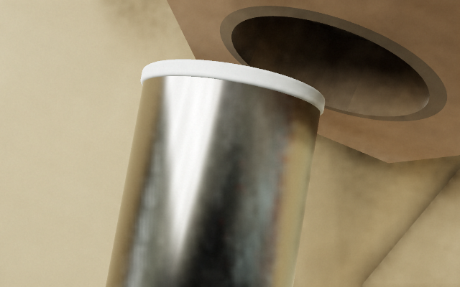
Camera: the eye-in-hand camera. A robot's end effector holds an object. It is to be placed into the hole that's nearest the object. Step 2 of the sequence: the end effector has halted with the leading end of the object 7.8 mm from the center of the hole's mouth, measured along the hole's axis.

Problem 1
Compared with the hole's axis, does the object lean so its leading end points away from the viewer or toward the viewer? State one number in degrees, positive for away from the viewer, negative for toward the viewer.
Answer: -1

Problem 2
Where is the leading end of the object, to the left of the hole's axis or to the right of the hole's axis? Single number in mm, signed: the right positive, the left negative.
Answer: -13.3

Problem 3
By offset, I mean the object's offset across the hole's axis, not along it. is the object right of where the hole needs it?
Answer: no

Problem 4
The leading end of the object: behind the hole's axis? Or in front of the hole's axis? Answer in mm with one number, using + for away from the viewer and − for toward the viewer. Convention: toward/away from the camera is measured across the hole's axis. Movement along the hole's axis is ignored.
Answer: 3.0

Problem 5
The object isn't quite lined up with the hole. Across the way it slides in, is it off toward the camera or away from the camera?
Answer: away

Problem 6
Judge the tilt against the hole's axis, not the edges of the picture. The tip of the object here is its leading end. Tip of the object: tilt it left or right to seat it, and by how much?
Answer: Right by 14°

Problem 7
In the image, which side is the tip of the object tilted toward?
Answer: Left

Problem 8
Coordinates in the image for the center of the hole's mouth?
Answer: (320,74)

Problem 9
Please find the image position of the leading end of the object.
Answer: (233,89)

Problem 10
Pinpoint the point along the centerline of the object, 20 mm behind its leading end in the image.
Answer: (215,197)

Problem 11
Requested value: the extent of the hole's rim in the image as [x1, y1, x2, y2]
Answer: [231, 16, 429, 116]

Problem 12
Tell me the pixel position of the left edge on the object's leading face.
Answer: (146,76)

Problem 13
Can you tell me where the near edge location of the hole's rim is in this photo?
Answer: (356,34)

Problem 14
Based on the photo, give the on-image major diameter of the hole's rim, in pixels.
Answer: 208

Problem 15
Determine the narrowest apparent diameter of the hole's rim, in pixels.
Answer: 77

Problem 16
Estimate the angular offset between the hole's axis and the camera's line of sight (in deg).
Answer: 69

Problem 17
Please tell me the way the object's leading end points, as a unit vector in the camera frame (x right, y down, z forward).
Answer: [0.16, -0.98, 0.06]

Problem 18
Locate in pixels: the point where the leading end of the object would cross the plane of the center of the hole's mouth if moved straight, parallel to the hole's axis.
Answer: (250,51)

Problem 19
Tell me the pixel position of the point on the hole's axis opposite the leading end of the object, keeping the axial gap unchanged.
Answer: (303,115)
